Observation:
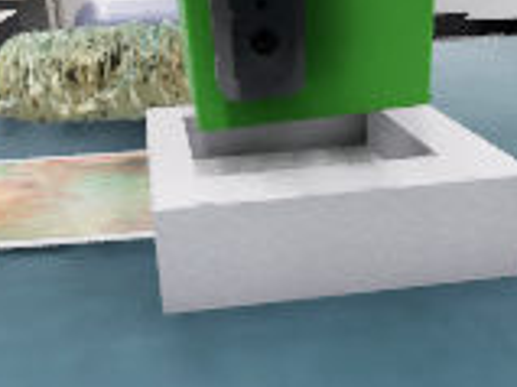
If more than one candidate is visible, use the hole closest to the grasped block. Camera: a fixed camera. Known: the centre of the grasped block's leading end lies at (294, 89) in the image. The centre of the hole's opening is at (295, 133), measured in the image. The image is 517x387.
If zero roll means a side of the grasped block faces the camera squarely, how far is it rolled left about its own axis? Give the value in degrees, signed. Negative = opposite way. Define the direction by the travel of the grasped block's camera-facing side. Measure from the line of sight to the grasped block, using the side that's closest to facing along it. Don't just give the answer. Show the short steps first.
Across its leading end, its midline runs from (191, 101) to (395, 77)
Square to the camera, that would run from (191, 96) to (399, 82)
So it's rolled about 10° right
Answer: -10
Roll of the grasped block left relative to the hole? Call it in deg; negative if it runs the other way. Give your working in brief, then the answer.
Across its leading end, its midline runs from (191, 101) to (395, 77)
Matched to the hole, that would run from (191, 102) to (394, 77)
So it's rolled about 1° left
Answer: 1
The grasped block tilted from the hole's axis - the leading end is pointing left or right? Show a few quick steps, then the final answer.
Leading end at (294, 89)
10 mm back along its center line: (292, 56)
If it were straight, that would be at (293, 55)
The difference has a component of 1.1 px left
At about 3.38 px/mm, that's 1.1 / 3.38 = 0.3 mm
Its top leans asin(0.3 / 10) = 2° that way, so its leading end points right
Answer: right
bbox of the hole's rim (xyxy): [181, 100, 440, 178]
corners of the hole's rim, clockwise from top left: (181, 116), (368, 100), (440, 155), (196, 178)
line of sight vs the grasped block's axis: 75°
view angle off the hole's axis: 74°
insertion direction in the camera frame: [0.05, 0.89, 0.45]
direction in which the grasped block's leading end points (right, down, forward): [0.08, 0.87, 0.48]
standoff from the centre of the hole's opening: 12.4 mm
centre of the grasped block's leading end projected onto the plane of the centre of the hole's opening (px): (294, 129)
